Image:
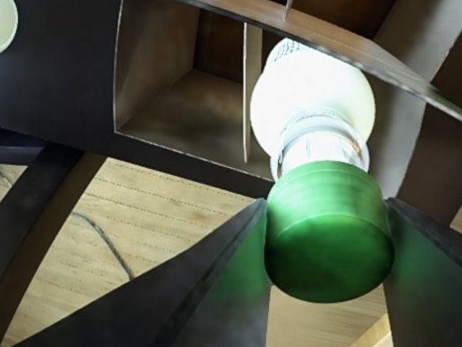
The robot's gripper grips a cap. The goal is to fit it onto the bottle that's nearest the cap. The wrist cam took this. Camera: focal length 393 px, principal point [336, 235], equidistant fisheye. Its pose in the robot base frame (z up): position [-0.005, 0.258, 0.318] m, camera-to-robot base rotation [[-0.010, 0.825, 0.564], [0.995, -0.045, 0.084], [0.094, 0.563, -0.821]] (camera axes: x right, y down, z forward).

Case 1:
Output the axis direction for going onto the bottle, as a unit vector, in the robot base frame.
[0.00, 0.00, -1.00]
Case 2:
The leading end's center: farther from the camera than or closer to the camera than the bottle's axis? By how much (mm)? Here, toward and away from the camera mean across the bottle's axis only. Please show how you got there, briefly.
Leading end at [325, 209], bottle at [324, 196]
Gap along the axis ≈ 4.8 mm
Pushed straight on, it lands at [323, 199]
Its miss has a component of 2.7 px farther from the camera
Scale that way ≈ 3.85 px/mm
Offset = 2.7 / 3.85 = 0.7 mm
Answer: 0.7 mm farther
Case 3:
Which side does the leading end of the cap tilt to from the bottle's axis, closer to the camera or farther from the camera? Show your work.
Leading end at [325, 209]
10 mm back along its center line: [328, 241]
If it were straight, that would be at [329, 235]
The difference has a component of 6.2 px farther from the camera
At about 4.16 px/mm, that's 6.2 / 4.16 = 1.5 mm
Its rear end leans asin(1.5 / 10) = 9° that way, so its leading end points closer to the camera
Answer: closer
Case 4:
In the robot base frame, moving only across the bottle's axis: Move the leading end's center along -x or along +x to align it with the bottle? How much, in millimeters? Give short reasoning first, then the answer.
Move right ≈ 0.3 mm, along [-0.12, 0.99, 0.00]
Move farther from the camera ≈ -0.7 mm, along [0.99, 0.12, 0.00]
x: 0.3 × -0.12 + -0.7 × 0.99 = -0.7 mm
Answer: 0.7 mm -x
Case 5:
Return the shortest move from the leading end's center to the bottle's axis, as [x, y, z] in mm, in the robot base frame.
[-0.7, 0.2, 0.0]
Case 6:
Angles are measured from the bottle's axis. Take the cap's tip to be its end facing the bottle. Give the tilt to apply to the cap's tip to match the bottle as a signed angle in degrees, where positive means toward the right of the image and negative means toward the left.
-2°
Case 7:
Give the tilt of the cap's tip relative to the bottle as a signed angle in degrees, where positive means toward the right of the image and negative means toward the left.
+2°
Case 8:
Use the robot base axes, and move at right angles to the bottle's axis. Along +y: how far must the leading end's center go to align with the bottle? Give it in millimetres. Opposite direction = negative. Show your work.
Move right ≈ 0.3 mm, along [-0.12, 0.99, 0.00]
Move farther from the camera ≈ -0.7 mm, along [0.99, 0.12, 0.00]
y: 0.3 × 0.99 + -0.7 × 0.12 = 0.2 mm
Answer: 0.2
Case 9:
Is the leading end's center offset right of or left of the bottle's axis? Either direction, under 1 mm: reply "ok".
ok
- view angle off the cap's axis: 39°
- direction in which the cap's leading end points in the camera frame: [-0.08, -0.68, 0.73]
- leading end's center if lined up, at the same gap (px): [326, 206]
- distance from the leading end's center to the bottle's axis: 0.8 mm
